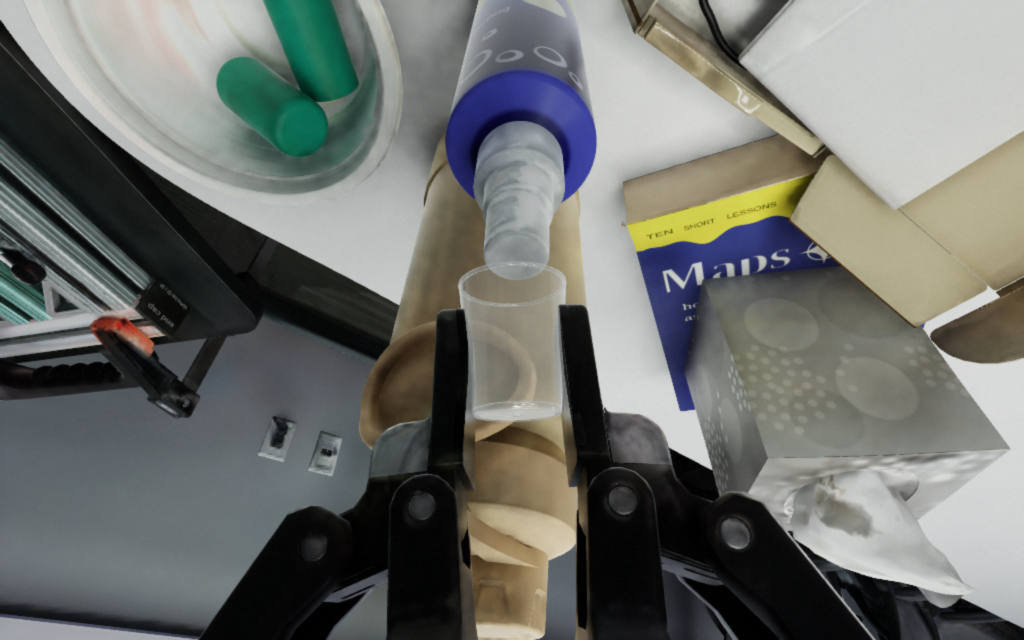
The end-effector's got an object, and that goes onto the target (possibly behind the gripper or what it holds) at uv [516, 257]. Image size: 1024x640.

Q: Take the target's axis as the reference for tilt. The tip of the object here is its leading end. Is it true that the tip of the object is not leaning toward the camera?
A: No

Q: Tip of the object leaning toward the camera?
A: Yes

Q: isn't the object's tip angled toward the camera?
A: yes

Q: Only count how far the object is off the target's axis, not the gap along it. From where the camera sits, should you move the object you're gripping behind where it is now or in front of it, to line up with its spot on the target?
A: In front

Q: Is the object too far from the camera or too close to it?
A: Too far from the camera, by 3 mm.

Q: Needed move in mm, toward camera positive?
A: 3 mm

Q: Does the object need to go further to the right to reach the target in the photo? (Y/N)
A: Y

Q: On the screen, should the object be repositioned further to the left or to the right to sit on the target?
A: It should be repositioned further to the right.

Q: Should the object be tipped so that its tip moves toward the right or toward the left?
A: Its tip should move toward the right.
